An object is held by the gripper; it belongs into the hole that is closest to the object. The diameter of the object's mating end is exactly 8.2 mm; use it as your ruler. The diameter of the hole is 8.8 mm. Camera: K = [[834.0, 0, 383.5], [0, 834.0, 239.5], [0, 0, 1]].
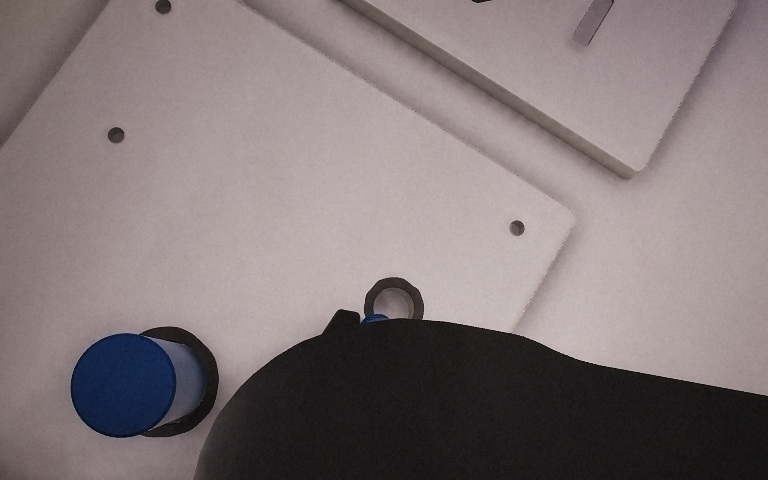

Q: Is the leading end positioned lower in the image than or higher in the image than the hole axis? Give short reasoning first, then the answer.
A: Leading end at (376, 333), hole at (394, 307)
Gap along the axis ≈ 1.5 mm
Pushed straight in, it lands at (375, 333)
Its miss has a component of 25.8 px toward the bottom of the picture
Scale that way ≈ 4.78 px/mm
Offset = 25.8 / 4.78 = 5.4 mm
=> Lower
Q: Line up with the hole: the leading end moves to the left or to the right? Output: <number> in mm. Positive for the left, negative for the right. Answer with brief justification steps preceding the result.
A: Leading end at (376, 333), hole at (394, 307)
Gap along the axis ≈ 1.5 mm
Pushed straight in, it lands at (375, 333)
Its miss has a component of 18.4 px to the left
Scale that way ≈ 4.74 px/mm
Offset = 18.4 / 4.74 = 3.9 mm
=> -3.9
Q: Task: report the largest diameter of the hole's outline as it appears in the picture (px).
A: 42 px
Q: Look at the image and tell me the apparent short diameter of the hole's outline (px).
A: 41 px
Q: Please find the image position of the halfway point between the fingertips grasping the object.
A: (379, 339)
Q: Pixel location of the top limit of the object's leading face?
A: (376, 313)
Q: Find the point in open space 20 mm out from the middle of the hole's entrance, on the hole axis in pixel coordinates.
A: (406, 300)
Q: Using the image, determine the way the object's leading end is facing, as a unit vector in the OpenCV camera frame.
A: [-0.07, -0.06, 1.00]
